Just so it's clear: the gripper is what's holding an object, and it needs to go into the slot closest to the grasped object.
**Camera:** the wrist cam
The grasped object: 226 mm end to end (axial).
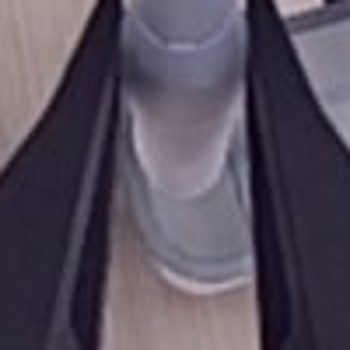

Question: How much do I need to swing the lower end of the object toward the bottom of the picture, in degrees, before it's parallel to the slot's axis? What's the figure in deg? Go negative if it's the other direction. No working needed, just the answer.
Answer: 3
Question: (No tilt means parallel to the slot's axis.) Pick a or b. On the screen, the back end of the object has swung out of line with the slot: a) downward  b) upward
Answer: a
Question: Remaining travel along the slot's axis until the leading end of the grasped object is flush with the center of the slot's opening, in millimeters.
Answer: Hard to tell from nearly end-on: about 0 to 23 mm. A look from the side would settle it.
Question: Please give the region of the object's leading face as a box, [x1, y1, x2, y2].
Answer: [145, 121, 221, 198]
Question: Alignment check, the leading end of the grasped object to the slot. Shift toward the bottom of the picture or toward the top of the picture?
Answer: Up
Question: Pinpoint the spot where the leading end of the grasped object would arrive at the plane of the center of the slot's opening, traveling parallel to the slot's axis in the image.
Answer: (183, 167)
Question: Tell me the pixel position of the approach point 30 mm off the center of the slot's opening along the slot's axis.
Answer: (183, 139)
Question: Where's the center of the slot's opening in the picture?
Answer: (184, 161)
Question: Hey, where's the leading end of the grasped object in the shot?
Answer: (183, 159)
